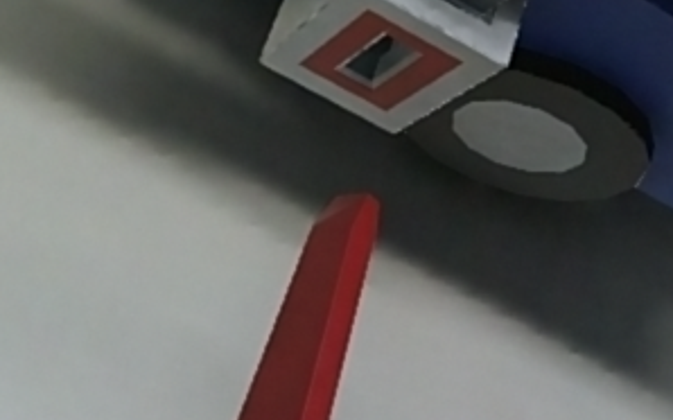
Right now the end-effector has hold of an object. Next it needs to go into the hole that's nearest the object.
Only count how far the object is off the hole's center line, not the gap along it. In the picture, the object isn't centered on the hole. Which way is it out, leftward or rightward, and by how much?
Rightward, 3.3 mm

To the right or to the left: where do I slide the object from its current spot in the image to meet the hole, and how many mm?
To the left, 3.3 mm

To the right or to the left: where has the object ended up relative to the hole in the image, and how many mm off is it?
To the right, 3.3 mm

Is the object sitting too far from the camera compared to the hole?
No

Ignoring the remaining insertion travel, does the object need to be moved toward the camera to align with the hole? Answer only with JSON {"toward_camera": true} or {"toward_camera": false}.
{"toward_camera": false}

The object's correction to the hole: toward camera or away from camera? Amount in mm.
Away from camera, 2.7 mm.

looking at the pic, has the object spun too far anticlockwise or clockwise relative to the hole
clockwise

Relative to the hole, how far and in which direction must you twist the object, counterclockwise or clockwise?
Twist it 18° counterclockwise.

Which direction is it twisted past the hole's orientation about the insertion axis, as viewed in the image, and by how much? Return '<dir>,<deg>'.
clockwise,18
